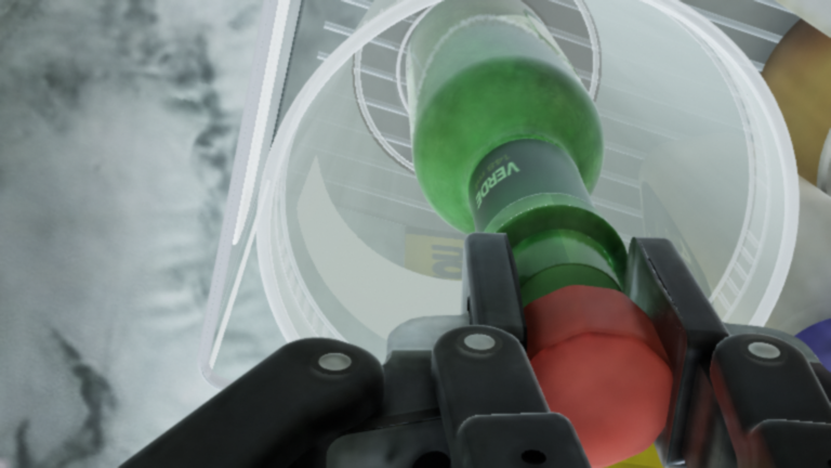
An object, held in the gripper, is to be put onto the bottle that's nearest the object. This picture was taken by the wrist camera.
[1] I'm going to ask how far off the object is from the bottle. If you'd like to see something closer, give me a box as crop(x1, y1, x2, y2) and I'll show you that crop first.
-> crop(420, 158, 730, 468)
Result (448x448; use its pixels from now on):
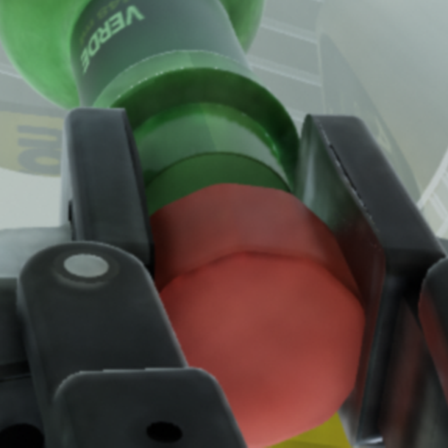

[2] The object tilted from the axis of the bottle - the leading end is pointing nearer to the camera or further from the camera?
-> further

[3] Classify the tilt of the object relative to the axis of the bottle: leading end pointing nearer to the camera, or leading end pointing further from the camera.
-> further

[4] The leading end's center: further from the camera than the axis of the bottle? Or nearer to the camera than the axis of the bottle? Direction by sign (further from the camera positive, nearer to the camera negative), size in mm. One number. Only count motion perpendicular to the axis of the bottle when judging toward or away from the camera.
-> -2.1

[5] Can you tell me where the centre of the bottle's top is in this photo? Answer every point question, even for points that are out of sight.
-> (212, 230)

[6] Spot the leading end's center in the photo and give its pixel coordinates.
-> (229, 279)

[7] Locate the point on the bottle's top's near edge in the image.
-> (188, 156)

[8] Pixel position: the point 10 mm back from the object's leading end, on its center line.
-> (245, 329)

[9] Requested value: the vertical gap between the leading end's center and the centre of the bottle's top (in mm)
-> 14.2 mm

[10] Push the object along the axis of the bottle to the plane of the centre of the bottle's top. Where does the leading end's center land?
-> (208, 215)
